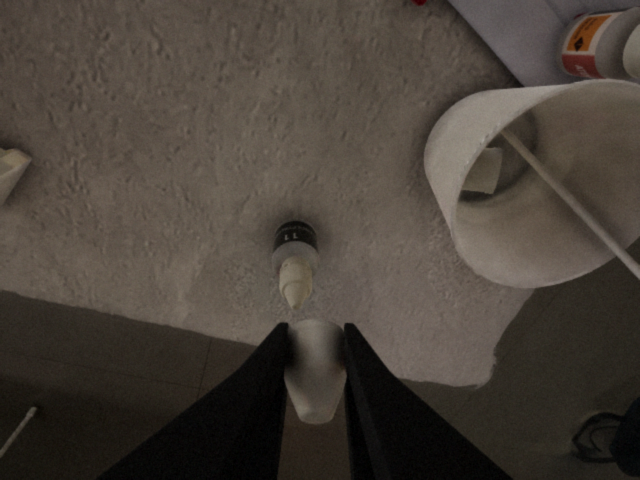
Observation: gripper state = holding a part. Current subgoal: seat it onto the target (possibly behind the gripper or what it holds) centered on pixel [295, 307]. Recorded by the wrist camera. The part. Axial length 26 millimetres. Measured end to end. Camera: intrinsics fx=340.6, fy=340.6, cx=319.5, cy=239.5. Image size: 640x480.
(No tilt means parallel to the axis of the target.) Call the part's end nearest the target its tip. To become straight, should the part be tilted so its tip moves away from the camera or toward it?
It should be tilted so its tip moves away from the camera.

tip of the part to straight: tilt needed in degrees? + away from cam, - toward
+13°

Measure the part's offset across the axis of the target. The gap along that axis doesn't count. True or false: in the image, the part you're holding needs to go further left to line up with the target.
True

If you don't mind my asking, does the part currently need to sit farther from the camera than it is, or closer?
farther

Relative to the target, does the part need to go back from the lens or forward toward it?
Back from the lens, 4.2 mm.

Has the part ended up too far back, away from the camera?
No
